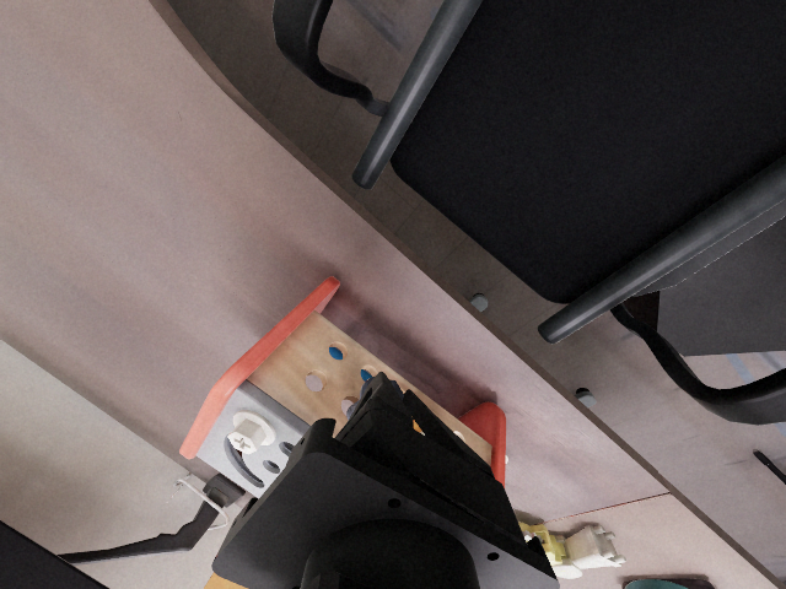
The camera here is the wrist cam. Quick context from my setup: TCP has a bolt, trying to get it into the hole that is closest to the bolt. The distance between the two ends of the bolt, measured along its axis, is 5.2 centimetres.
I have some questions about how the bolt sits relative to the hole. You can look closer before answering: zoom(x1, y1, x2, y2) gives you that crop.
zoom(300, 360, 430, 490)
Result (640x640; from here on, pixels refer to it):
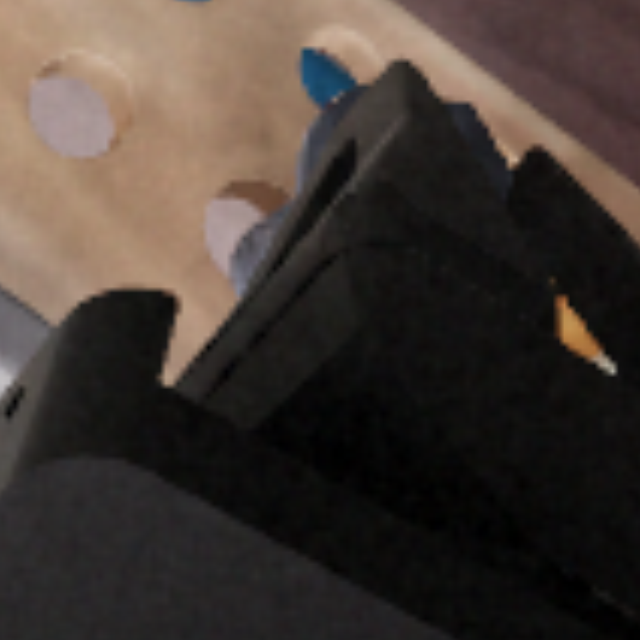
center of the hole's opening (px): (254, 231)
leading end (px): (268, 274)

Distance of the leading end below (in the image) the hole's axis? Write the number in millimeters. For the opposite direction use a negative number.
6

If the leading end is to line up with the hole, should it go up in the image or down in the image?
up
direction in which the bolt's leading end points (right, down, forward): [-0.54, 0.55, 0.63]
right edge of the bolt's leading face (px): (308, 282)
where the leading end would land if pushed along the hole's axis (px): (266, 275)
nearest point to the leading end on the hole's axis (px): (256, 230)
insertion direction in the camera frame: [-0.52, 0.58, 0.63]
